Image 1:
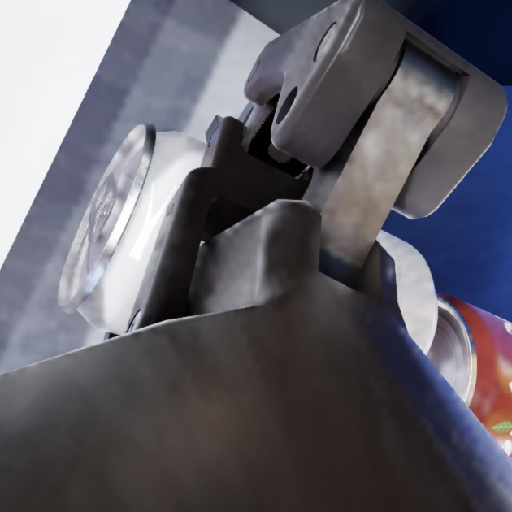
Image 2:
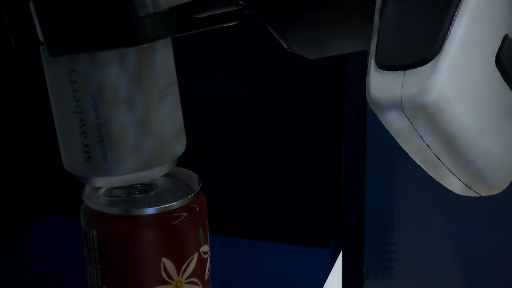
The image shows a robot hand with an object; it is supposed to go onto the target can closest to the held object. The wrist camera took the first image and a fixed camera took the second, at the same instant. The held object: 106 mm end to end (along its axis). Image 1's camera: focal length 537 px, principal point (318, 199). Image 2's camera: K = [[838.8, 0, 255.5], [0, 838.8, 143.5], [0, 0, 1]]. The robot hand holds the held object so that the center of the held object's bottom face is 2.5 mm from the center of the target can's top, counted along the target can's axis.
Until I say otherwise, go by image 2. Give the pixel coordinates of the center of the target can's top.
(142, 185)

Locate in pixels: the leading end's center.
(128, 169)

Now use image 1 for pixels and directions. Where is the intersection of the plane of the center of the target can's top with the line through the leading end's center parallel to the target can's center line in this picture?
(394, 324)

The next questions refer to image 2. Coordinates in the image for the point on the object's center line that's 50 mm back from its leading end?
(110, 65)

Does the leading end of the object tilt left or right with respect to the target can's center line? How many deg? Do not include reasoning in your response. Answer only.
right, 5°

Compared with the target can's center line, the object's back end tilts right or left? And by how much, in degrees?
left, 5°

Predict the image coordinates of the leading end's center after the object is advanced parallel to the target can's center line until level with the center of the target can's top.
(128, 174)

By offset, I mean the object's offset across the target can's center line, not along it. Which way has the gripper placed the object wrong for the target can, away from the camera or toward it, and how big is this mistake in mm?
Away from the camera, 15.0 mm.

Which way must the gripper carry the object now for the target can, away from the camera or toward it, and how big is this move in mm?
Toward the camera, 15.0 mm.

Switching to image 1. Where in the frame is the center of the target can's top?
(404, 366)

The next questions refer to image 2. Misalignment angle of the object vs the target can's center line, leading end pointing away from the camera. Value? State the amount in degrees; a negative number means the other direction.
-3

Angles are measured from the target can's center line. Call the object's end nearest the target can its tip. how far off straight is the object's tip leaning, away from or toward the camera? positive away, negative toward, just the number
-3°

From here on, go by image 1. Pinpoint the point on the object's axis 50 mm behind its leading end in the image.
(274, 278)

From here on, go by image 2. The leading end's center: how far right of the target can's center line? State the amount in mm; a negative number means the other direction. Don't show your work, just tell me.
-5.9

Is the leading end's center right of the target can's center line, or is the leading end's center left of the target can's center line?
left

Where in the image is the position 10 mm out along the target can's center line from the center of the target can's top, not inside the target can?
(140, 164)

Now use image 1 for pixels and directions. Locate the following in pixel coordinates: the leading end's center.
(390, 323)

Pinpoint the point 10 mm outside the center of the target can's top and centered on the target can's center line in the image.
(385, 360)

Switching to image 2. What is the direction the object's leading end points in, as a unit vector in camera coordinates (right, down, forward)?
[0.12, 0.94, 0.31]
